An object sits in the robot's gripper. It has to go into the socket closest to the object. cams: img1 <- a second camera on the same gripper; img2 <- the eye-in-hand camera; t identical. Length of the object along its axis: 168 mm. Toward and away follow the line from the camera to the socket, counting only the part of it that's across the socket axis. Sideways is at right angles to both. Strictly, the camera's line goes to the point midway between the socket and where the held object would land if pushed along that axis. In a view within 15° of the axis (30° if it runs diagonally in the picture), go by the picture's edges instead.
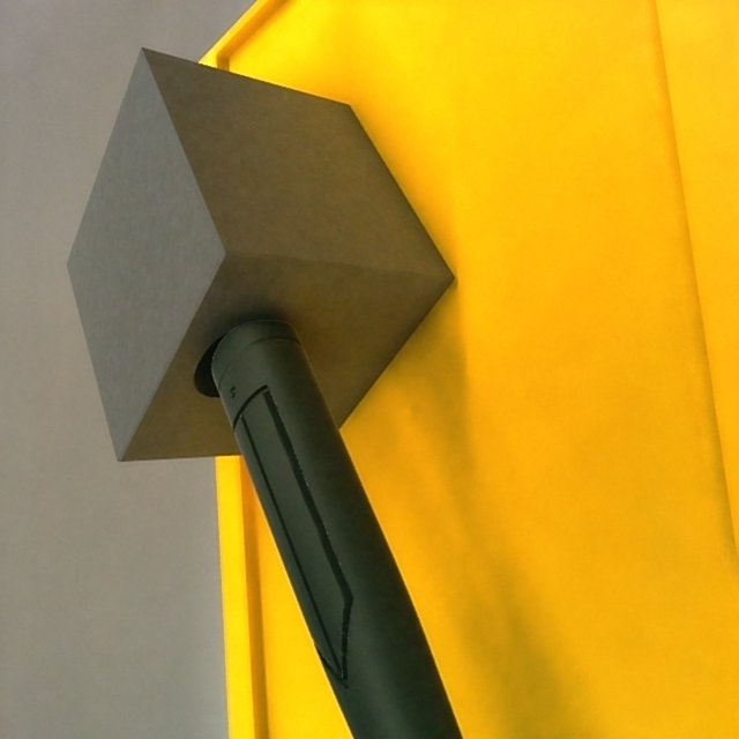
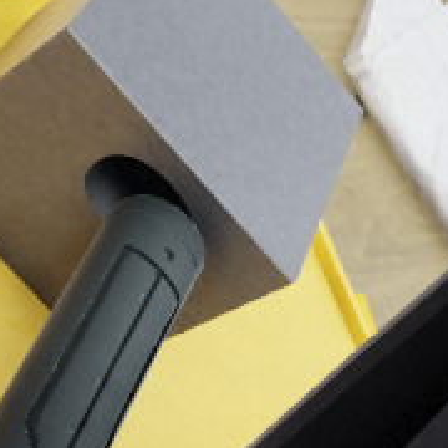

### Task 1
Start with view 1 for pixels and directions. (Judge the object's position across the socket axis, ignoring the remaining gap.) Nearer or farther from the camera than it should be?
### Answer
nearer

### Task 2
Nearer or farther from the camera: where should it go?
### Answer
farther

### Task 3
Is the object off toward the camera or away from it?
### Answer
toward

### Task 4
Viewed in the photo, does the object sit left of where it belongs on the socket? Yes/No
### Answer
No

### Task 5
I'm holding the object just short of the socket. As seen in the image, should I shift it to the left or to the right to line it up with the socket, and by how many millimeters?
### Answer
To the left, 2.8 mm

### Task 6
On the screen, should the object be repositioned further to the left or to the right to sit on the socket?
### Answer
It should be repositioned further to the left.
